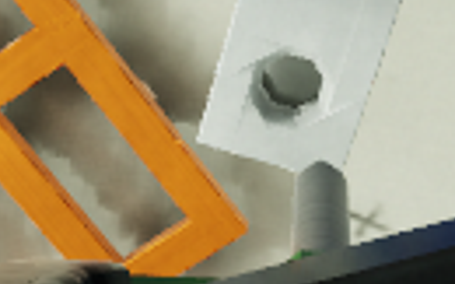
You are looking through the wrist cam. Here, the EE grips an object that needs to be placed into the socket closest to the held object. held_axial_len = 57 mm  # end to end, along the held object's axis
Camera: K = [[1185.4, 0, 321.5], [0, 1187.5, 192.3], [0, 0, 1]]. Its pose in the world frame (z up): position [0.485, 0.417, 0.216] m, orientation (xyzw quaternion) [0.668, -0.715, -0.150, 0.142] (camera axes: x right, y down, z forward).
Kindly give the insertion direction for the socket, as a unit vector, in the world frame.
[0.00, 0.00, -1.00]
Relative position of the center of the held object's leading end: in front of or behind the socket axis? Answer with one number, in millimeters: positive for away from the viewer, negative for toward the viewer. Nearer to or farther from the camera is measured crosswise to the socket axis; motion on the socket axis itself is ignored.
7
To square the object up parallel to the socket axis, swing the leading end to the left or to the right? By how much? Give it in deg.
Right, 0.2°
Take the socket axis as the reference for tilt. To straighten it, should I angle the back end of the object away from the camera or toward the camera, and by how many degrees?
Toward the camera, 4.7 degrees
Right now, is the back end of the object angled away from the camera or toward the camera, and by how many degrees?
Away from the camera, 4.7 degrees
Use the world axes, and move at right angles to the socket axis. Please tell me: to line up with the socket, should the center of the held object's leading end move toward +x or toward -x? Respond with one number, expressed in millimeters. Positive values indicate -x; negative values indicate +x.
-7
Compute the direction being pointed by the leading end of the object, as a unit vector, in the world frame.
[0.08, 0.00, -1.00]
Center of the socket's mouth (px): [292, 88]
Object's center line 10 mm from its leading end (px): [321, 210]
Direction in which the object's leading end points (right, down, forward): [0.00, -0.48, 0.88]
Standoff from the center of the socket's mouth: 8 mm
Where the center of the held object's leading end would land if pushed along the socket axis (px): [320, 141]
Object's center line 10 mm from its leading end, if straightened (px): [321, 203]
